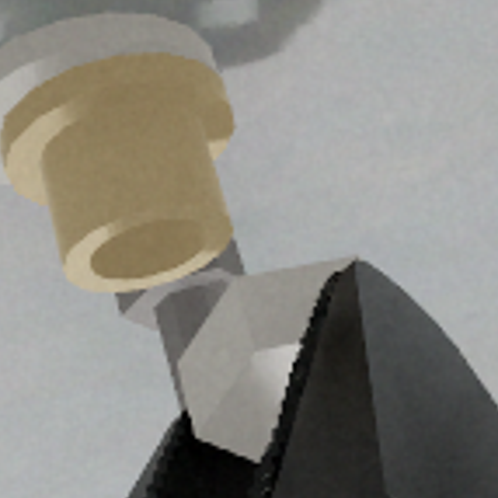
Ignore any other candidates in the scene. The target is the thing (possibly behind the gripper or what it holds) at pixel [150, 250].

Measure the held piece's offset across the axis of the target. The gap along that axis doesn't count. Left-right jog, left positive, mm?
6.4 mm
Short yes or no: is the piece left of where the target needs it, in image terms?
No
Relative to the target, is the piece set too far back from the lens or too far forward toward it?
Too far forward toward the lens, 1.7 mm.
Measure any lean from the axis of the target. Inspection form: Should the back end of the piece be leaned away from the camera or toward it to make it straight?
The back end should be leaned 19.3° away from the camera.
